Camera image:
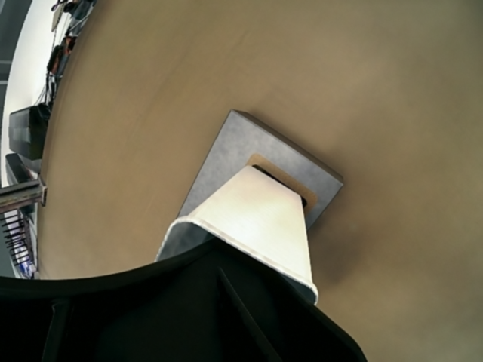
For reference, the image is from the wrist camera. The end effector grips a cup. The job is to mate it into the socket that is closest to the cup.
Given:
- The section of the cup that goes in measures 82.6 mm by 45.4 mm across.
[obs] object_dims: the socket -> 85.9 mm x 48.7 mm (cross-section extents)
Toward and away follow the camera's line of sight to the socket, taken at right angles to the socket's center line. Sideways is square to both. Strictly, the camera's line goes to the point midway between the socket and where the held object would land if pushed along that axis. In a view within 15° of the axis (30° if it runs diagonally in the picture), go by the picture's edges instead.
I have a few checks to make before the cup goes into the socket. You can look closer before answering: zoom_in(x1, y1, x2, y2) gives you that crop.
zoom_in(170, 90, 370, 290)
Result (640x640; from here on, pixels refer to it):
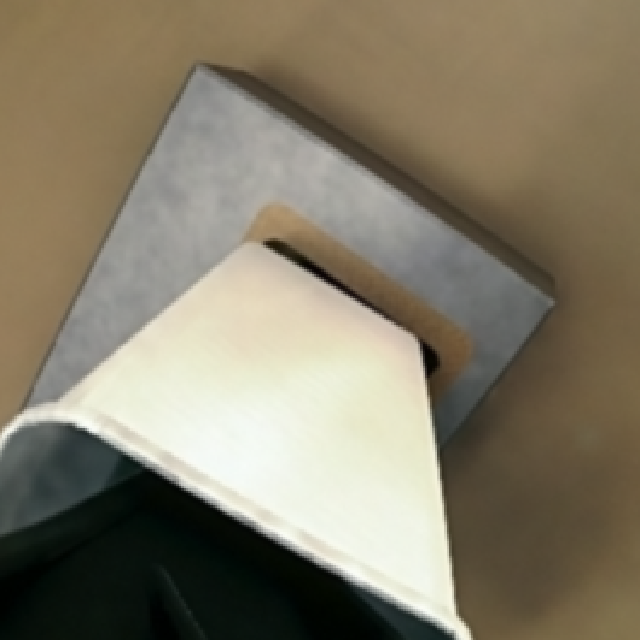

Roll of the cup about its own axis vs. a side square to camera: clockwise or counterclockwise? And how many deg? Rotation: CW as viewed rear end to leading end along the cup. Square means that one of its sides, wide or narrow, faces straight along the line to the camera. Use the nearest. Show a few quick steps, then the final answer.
Across its leading end, its midline runs from (163, 381) to (326, 478)
Square to the camera, that would run from (158, 392) to (333, 468)
So it's rolled about 8° clockwise
=> 8° clockwise

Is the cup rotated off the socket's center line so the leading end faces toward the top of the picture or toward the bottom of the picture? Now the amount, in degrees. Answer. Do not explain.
12° up

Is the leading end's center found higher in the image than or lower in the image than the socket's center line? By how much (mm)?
3.0 mm higher

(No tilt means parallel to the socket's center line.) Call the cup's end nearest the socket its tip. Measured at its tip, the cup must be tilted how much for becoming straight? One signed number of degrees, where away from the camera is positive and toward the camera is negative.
-3°

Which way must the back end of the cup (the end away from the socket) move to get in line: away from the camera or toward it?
Away from the camera

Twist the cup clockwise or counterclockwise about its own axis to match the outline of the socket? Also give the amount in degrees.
1° clockwise

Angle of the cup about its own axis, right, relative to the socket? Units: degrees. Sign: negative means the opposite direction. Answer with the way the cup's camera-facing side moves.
-1
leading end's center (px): (245, 430)
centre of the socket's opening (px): (259, 435)
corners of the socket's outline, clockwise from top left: (268, 231), (447, 359), (251, 600), (112, 489)
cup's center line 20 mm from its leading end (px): (226, 474)
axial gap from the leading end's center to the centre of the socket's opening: 7.6 mm
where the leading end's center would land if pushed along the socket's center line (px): (257, 419)
